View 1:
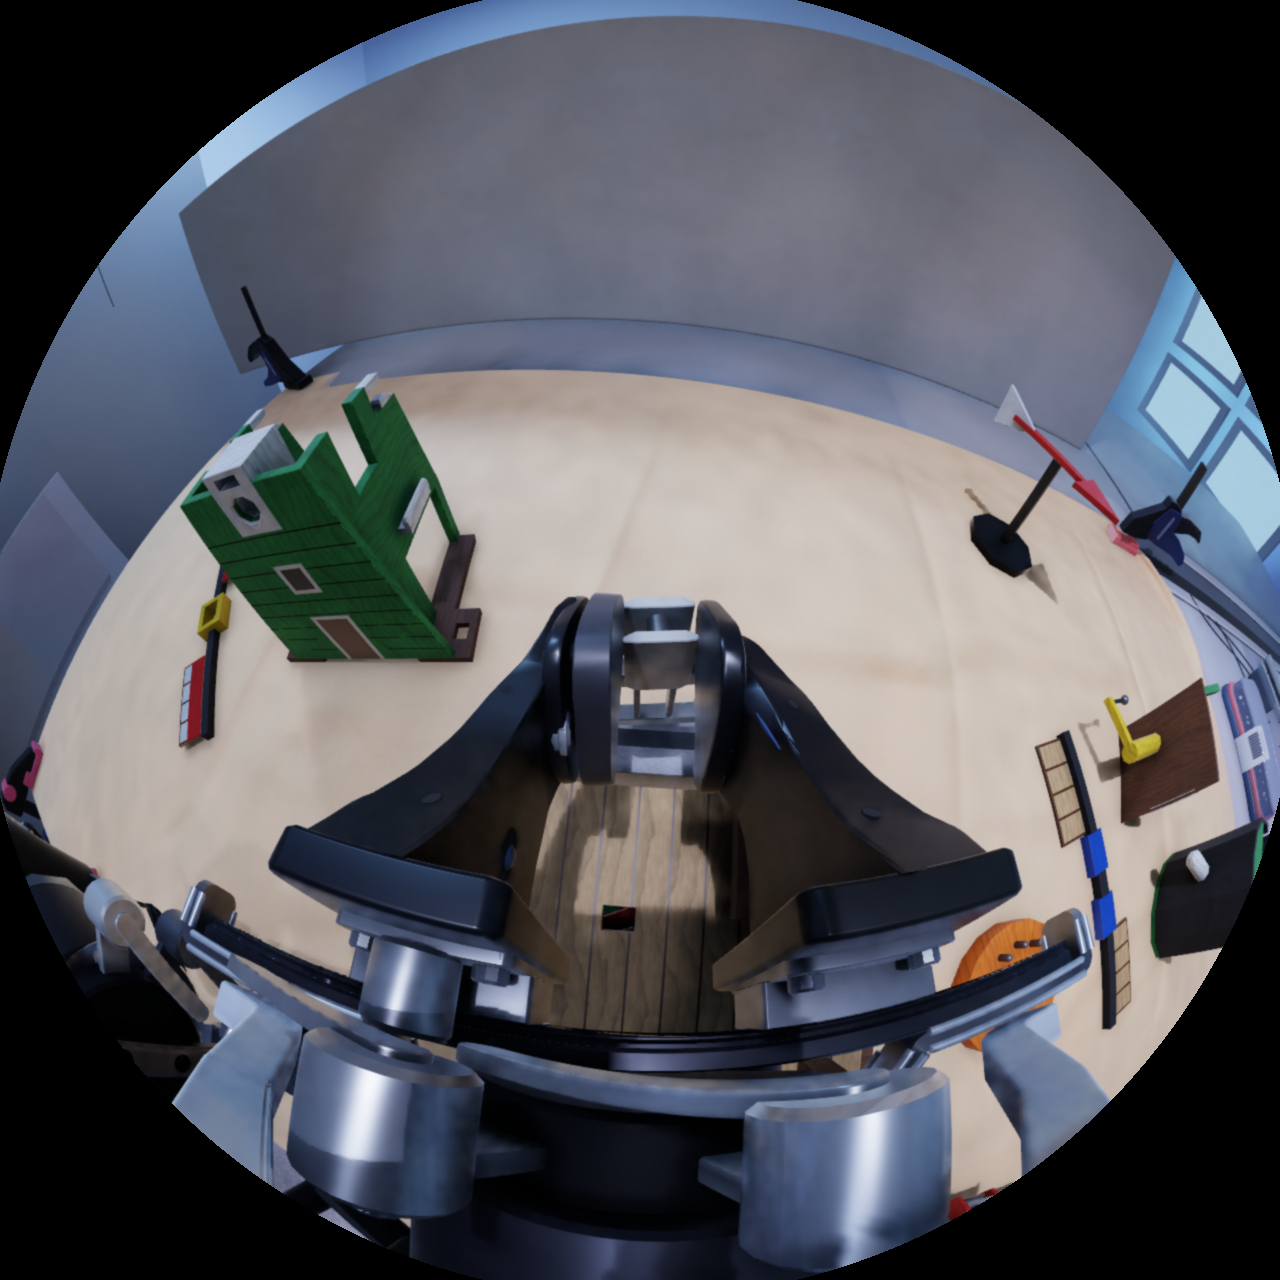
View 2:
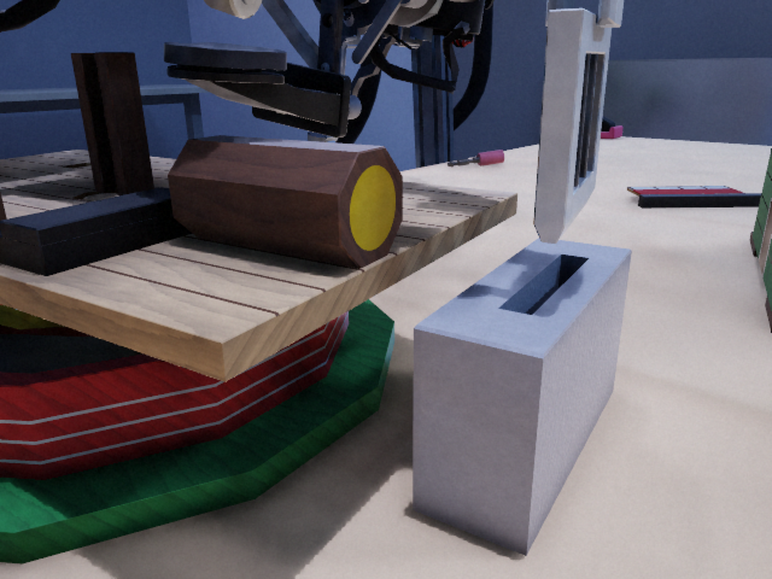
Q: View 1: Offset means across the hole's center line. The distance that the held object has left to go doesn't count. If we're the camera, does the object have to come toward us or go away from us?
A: toward us
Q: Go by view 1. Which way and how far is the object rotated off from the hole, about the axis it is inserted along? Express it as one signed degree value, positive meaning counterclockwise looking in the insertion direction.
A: +6°
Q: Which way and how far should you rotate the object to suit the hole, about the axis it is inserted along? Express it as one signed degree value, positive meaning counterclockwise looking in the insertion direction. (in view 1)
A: -6°
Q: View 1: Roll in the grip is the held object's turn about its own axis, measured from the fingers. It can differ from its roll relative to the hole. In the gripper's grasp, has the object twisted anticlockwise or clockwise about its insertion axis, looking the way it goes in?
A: Anticlockwise
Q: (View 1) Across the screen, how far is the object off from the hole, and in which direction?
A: 2.0 mm to the left
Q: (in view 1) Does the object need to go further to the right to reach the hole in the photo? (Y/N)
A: Y
